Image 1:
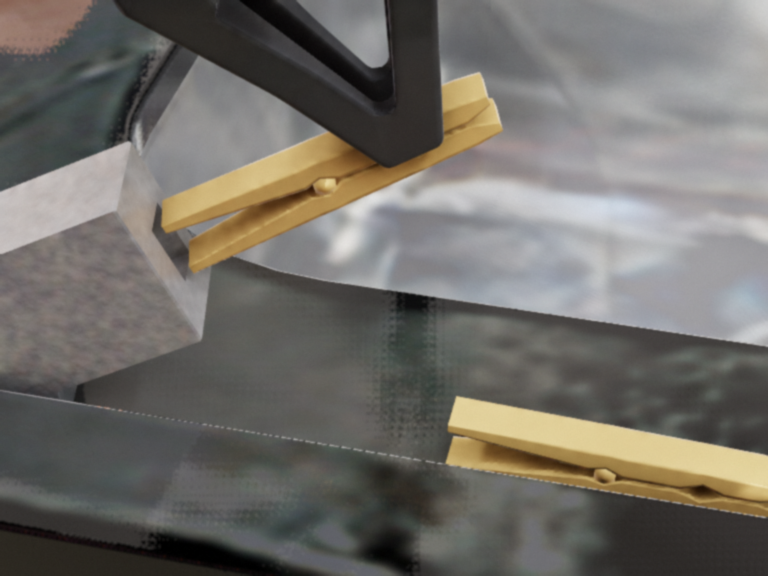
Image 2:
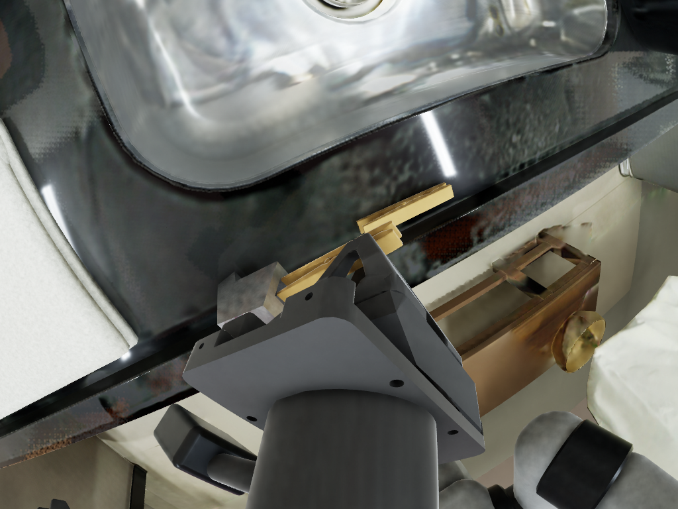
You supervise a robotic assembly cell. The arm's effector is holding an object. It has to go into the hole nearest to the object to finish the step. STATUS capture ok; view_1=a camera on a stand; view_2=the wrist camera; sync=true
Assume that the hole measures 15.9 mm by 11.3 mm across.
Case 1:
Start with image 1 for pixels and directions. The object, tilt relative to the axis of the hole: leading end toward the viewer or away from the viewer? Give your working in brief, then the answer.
Leading end at (178, 237)
50 mm back along its center line: (375, 151)
If it were straight, that would be at (376, 162)
The difference has a component of 3.2 px away from the viewer
At about 1.01 px/mm, that's 3.2 / 1.01 = 3.2 mm
Its rear end leans asin(3.2 / 50) = 4° that way, so its leading end points toward the viewer
Answer: Toward
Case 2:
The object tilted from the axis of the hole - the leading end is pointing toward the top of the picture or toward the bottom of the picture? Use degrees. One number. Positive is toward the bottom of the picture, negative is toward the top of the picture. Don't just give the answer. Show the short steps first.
Leading end at (178, 237)
50 mm back along its center line: (375, 151)
If it were straight, that would be at (376, 162)
The difference has a component of 11.0 px toward the top of the picture
At about 4.5 px/mm, that's 11.0 / 4.5 = 2.4 mm
Its rear end leans asin(2.4 / 50) = 3° that way, so its leading end points toward the bottom of the picture
Answer: 3
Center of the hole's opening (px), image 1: (171, 242)
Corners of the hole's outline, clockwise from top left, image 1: (157, 202), (190, 252), (185, 282), (151, 231)
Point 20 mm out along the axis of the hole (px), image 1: (249, 213)
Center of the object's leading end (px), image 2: (284, 291)
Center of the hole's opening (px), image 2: (283, 292)
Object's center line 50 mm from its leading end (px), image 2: (352, 256)
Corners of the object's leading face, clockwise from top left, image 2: (281, 277), (292, 288), (288, 305), (276, 295)
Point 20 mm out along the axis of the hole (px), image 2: (309, 281)
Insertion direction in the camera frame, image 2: [-0.85, 0.38, 0.38]
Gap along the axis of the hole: 1.8 mm
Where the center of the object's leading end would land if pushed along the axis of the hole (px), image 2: (282, 292)
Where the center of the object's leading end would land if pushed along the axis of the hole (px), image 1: (170, 239)
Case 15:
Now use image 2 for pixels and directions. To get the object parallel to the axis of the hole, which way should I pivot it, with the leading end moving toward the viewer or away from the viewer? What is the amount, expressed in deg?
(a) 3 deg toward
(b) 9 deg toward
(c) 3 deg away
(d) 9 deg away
a
